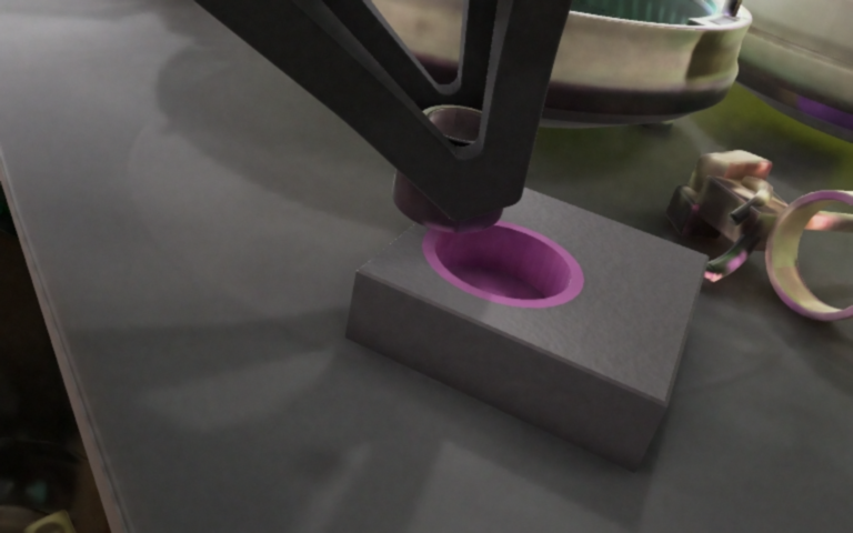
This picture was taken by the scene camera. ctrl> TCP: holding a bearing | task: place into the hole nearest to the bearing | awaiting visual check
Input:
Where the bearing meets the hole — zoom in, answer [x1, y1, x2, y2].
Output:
[240, 0, 650, 410]
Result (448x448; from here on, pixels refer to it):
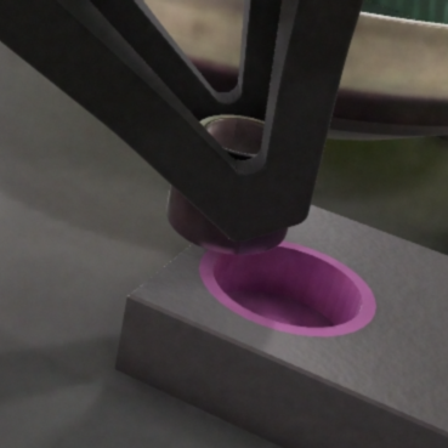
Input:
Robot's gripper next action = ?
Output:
Tilt the bearing's tail end 5° further from the camera, pivoting on its leading end. Move the bearing 14.8 mm to the right and 8.4 mm nearer to the camera. Then slide it straight in.
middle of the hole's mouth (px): (287, 283)
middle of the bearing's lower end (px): (226, 221)
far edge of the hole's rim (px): (293, 249)
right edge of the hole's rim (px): (362, 302)
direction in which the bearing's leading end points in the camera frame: [-0.16, 0.80, 0.58]
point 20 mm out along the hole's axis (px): (314, 190)
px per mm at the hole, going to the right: 5.1
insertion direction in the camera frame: [-0.19, 0.84, 0.51]
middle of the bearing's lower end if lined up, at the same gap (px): (294, 259)
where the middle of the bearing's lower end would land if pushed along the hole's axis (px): (220, 245)
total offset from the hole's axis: 17.1 mm
